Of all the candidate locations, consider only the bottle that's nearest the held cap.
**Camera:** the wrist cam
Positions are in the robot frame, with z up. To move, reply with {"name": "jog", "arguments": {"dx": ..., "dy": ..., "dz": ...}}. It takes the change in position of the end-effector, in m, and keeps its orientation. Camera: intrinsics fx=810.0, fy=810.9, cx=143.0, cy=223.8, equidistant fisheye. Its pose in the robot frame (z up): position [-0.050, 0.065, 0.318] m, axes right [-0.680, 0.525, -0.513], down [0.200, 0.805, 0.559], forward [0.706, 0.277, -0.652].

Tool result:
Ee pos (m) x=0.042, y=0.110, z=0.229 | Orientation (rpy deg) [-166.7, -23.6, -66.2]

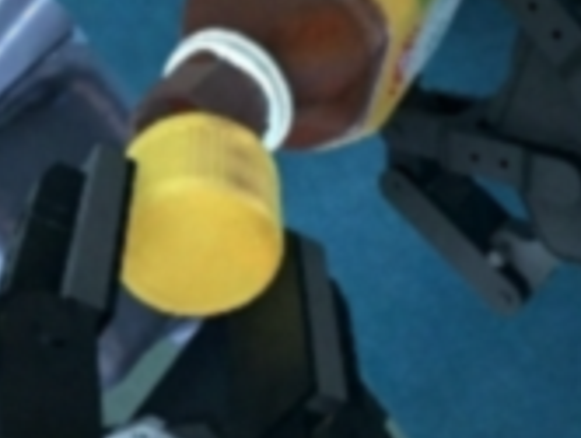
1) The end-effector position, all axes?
x=0.042, y=0.110, z=0.229
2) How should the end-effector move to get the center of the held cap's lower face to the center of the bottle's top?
{"name": "jog", "arguments": {"dx": 0.009, "dy": -0.004, "dz": -0.012}}
